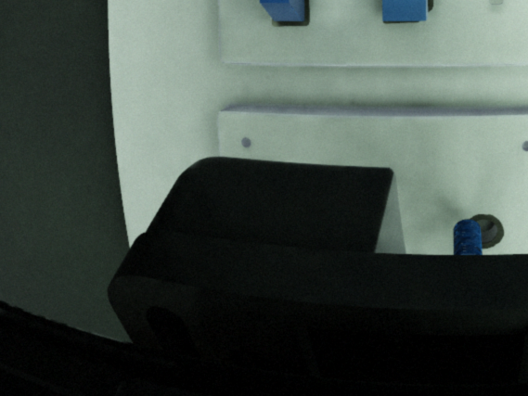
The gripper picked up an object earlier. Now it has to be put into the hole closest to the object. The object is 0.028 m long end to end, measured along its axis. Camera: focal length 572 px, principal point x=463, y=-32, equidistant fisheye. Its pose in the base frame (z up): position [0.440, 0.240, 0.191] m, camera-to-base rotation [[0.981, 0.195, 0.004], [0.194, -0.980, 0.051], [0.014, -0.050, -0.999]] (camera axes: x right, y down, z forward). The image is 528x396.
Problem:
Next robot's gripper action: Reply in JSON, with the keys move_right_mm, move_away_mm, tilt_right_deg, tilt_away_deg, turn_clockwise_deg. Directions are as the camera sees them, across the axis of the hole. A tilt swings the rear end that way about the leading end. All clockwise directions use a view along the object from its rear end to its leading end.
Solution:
{"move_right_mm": 5.1, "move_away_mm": 5.4, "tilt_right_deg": 2, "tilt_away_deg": -13, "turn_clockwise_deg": 0}

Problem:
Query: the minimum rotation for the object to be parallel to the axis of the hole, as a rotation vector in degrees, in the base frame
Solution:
[-13, -2, 0]

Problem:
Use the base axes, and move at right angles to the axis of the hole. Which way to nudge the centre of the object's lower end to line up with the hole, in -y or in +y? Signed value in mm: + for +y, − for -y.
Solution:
-3.8

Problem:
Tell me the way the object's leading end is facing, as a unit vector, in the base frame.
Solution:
[-0.03, 0.22, -0.97]

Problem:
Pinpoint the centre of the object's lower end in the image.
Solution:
x=466, y=228

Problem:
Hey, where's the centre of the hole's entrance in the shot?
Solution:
x=483, y=231

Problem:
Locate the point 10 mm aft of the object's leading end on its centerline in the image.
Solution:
x=467, y=248

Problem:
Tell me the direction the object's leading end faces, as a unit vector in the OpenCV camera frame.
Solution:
[0.00, -0.18, 0.98]

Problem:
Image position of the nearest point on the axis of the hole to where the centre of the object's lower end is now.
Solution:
x=485, y=242

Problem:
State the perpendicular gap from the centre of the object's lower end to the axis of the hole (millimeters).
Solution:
7.4 mm
